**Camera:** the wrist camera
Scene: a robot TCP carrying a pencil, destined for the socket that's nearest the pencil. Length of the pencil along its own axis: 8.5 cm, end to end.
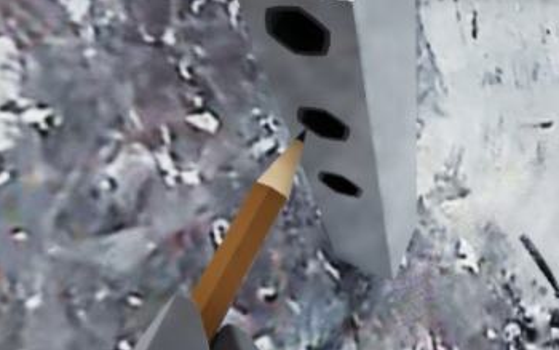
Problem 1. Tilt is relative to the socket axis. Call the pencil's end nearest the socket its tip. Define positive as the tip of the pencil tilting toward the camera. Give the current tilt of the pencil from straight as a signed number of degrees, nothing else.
6
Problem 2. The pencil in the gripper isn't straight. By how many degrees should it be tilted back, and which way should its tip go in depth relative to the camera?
6°, tip away from the camera
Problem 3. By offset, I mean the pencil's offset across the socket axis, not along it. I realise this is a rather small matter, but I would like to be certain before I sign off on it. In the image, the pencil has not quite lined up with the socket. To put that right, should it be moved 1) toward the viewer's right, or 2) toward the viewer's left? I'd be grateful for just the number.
1
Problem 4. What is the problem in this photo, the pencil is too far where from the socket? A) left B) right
A
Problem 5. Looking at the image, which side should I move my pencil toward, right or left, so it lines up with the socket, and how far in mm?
Right, 3 mm
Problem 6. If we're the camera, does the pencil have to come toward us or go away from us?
away from us
